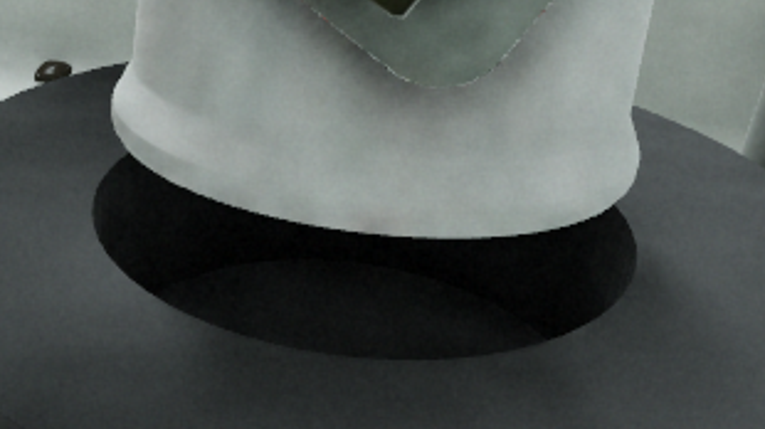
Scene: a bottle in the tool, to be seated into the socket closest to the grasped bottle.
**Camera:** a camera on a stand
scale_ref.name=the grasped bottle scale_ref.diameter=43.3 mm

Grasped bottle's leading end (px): (366, 139)
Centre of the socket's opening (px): (358, 211)
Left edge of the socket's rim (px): (99, 184)
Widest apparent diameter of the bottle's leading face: 523 px
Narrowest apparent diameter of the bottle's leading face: 163 px
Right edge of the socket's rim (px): (635, 239)
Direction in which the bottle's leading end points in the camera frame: [-0.06, 0.89, 0.46]
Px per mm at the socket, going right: 11.6
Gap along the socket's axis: 6.3 mm
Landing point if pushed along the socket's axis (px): (358, 205)
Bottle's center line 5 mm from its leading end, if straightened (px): (372, 83)
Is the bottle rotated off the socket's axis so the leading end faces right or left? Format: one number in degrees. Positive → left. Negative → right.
1
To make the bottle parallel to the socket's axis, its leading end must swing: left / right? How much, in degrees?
Right, 1°
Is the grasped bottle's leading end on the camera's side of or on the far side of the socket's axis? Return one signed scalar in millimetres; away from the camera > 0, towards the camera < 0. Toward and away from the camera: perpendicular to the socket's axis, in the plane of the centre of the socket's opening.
1.1
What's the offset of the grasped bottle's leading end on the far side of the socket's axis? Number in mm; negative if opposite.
1.1
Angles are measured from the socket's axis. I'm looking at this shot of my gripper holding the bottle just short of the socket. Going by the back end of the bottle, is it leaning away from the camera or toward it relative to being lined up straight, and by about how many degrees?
Away from the camera, 6°
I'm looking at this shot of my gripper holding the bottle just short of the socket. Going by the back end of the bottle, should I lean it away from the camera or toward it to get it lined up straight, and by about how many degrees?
Toward the camera, 6°
